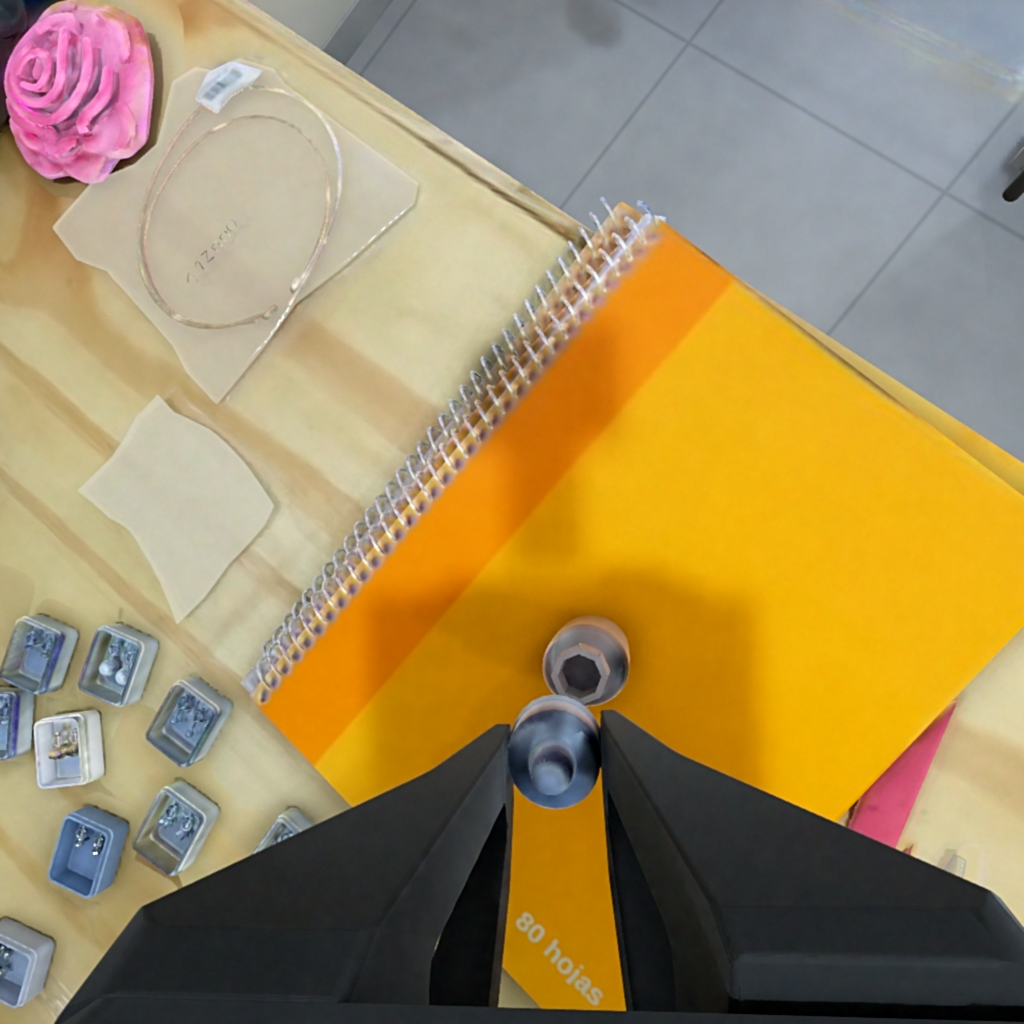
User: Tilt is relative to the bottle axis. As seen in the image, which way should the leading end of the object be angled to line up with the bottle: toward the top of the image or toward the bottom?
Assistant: top

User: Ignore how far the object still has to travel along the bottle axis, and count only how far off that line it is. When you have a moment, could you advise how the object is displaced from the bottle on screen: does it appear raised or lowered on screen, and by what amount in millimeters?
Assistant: Lowered, 7.0 mm

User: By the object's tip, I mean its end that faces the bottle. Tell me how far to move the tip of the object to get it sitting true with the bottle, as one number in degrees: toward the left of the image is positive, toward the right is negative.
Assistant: -6°

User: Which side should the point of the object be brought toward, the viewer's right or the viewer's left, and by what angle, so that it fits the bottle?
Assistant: The viewer's right, 6°

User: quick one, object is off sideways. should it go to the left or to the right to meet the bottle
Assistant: to the right
